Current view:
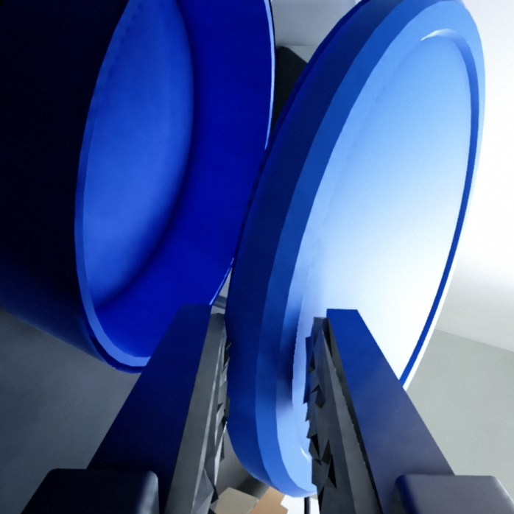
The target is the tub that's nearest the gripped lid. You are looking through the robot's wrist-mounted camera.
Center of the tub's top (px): [204, 170]

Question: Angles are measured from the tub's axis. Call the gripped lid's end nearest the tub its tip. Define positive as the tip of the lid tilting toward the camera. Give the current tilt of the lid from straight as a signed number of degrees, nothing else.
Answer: -17

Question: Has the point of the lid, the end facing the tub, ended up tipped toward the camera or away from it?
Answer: Away from it
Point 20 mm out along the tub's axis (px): [289, 192]
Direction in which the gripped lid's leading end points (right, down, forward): [-0.83, -0.28, 0.47]

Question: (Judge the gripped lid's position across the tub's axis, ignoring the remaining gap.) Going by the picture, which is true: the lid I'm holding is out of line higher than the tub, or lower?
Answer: lower

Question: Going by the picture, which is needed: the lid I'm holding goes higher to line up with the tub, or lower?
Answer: higher
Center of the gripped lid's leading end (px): [366, 250]
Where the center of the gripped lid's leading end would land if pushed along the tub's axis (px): [195, 204]

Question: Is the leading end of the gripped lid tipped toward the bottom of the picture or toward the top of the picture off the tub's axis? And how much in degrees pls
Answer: 0°
